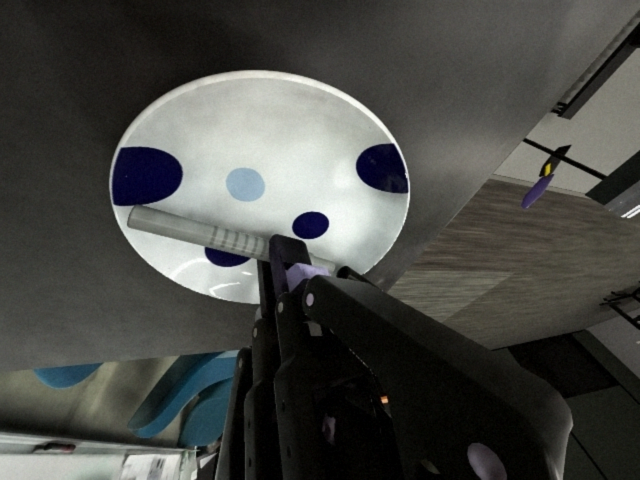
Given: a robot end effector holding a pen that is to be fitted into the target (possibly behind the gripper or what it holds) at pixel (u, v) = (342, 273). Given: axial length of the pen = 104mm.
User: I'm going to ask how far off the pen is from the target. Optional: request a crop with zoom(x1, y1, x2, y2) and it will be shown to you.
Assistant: zoom(290, 220, 390, 320)
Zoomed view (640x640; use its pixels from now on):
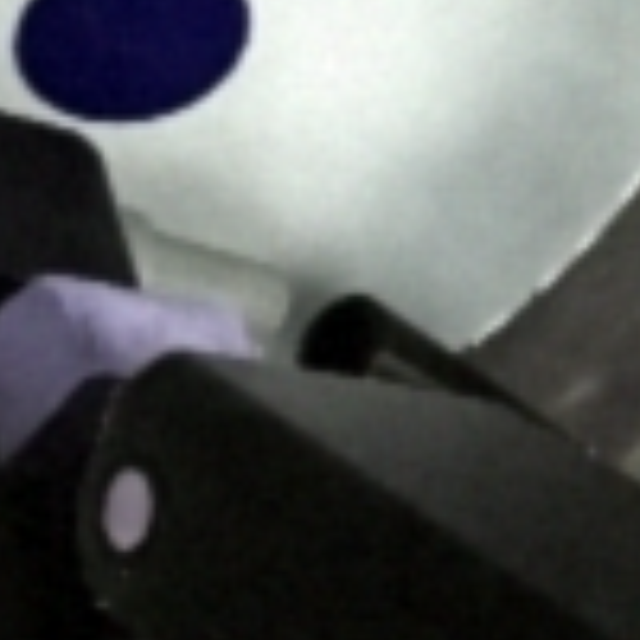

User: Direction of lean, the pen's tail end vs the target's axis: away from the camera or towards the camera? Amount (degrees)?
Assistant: Towards, 5°

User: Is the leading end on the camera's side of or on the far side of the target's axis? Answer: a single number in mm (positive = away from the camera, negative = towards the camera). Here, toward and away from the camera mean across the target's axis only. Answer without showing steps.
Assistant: 5.8

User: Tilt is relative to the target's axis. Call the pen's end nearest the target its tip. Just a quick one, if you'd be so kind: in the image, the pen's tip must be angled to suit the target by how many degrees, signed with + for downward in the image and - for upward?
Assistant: +15°

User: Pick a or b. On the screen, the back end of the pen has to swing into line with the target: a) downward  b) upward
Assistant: b
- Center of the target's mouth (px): (337, 343)
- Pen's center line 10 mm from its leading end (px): (186, 282)
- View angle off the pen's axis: 52°
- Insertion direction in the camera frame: [0.71, 0.52, 0.47]
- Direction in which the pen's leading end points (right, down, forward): [0.79, 0.27, 0.55]
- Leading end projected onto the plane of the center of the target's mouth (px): (304, 331)
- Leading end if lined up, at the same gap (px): (293, 314)
